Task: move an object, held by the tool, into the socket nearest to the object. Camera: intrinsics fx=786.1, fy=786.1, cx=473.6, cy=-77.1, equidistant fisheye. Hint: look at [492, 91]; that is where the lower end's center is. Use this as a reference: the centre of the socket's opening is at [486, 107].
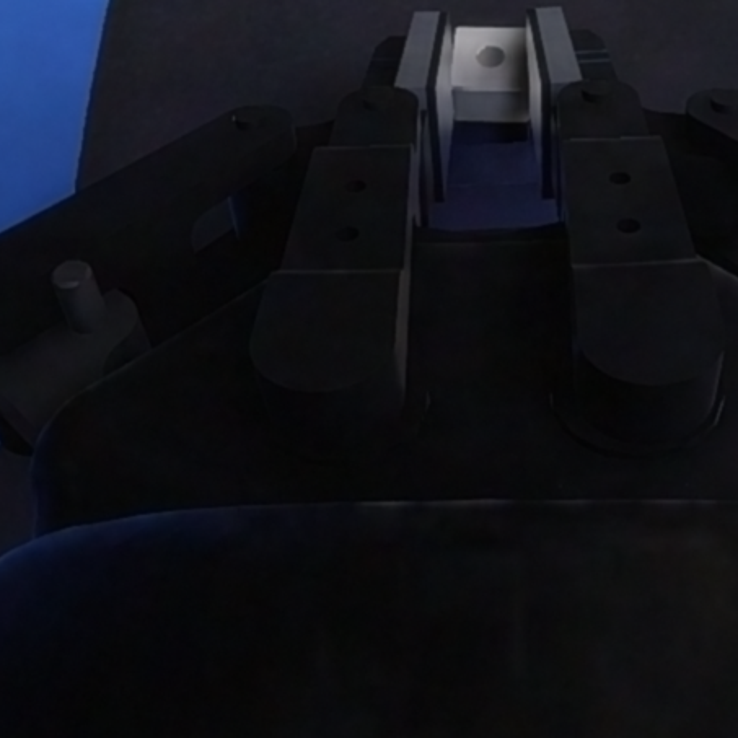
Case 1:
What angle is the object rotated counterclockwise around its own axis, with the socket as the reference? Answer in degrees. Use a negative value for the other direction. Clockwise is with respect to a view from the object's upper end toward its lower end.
-6
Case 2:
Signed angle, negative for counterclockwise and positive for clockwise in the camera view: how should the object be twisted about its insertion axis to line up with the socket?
-6°
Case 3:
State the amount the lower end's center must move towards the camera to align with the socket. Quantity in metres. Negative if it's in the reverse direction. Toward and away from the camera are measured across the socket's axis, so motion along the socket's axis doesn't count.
0.0027
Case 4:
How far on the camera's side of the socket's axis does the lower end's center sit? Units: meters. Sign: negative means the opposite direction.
-0.0027
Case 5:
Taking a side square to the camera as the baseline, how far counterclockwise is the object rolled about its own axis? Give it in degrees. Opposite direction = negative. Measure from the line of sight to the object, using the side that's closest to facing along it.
-6
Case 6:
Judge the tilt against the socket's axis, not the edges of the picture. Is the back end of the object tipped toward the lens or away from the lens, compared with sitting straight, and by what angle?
Away from the lens, 8°
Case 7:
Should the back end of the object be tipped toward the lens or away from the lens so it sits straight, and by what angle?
Toward the lens, 8°
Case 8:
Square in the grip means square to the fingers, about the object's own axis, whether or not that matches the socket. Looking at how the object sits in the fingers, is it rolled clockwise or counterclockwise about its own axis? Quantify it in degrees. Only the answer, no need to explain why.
Clockwise, 4°
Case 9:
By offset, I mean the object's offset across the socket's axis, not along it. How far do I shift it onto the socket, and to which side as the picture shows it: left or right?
1.5 mm to the left
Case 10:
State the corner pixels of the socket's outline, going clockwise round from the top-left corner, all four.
[445, 74], [524, 70], [530, 141], [447, 146]
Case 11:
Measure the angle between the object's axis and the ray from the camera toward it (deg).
36°
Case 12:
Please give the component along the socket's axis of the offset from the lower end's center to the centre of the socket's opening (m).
0.0024 m
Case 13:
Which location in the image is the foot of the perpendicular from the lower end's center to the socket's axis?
[486, 102]
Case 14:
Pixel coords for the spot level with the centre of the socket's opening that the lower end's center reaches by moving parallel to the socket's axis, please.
[493, 96]
